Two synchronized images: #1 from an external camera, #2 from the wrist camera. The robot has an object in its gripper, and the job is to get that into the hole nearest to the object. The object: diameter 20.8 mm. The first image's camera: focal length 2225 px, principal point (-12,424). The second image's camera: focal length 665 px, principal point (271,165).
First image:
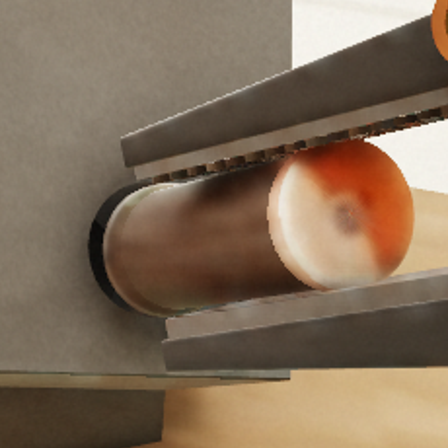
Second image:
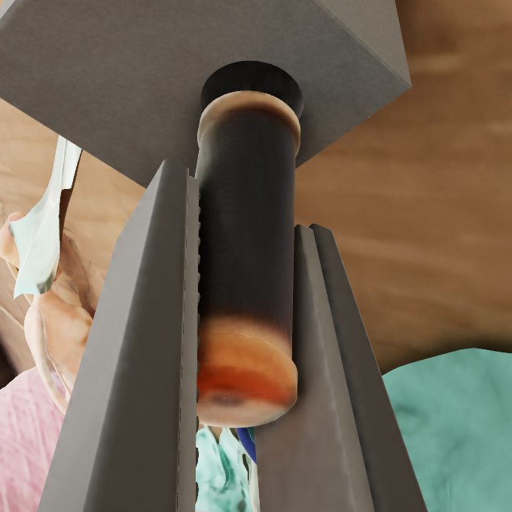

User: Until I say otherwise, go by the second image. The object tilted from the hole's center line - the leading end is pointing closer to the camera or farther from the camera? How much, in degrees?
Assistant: Closer, 1°

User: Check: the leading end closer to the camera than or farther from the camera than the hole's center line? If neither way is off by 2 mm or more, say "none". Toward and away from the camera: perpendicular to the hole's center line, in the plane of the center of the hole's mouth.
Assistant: none

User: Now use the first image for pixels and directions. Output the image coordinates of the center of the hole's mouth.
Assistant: (149,249)

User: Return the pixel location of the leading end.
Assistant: (161,251)

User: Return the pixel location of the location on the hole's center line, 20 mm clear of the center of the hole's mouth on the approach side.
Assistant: (207,237)

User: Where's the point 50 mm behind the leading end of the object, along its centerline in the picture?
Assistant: (318,219)

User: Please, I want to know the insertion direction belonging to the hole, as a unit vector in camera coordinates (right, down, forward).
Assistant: [-0.37, 0.02, 0.93]

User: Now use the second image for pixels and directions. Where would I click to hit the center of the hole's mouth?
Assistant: (251,103)

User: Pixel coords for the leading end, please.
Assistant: (249,128)

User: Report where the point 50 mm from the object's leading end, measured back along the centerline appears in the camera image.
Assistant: (229,345)

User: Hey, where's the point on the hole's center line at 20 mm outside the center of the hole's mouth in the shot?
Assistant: (246,168)

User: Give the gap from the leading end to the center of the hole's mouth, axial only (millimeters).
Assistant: 6.5 mm

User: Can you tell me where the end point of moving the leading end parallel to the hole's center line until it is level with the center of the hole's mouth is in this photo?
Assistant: (251,109)

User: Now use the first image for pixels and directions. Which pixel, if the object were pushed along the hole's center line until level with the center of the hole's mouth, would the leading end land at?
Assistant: (143,255)

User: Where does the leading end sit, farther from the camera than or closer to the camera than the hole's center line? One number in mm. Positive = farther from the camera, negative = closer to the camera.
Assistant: -1.4

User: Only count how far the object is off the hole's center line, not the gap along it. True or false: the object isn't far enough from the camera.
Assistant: True
